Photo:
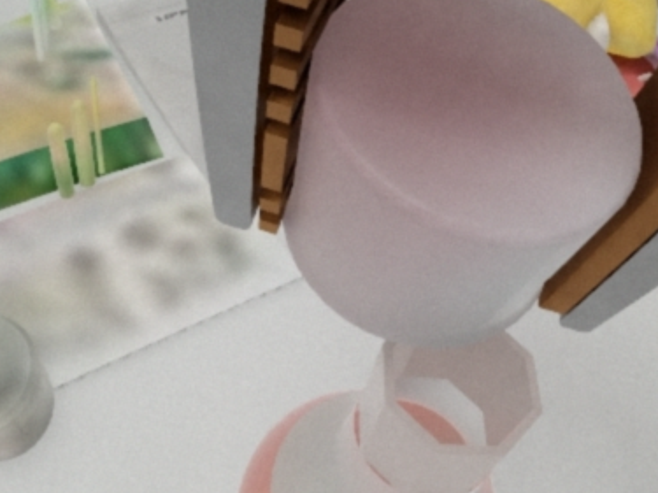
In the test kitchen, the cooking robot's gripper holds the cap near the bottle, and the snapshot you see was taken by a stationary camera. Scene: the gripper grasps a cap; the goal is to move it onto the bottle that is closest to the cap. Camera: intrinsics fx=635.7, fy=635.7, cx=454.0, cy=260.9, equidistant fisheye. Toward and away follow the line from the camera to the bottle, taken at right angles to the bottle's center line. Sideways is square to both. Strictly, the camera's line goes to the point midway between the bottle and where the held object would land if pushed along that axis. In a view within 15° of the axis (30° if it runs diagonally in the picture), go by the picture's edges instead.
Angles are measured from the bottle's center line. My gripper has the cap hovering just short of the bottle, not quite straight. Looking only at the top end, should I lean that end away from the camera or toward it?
Away from the camera.

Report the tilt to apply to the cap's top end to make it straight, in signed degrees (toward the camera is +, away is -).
-12°

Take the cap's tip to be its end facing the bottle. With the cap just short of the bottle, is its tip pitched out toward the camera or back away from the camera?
Back away from the camera

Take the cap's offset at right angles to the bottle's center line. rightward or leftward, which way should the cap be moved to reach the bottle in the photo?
rightward

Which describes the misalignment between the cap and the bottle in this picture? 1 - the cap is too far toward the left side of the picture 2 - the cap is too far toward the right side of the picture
1

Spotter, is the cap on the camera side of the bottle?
No

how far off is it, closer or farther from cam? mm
farther, 0.8 mm
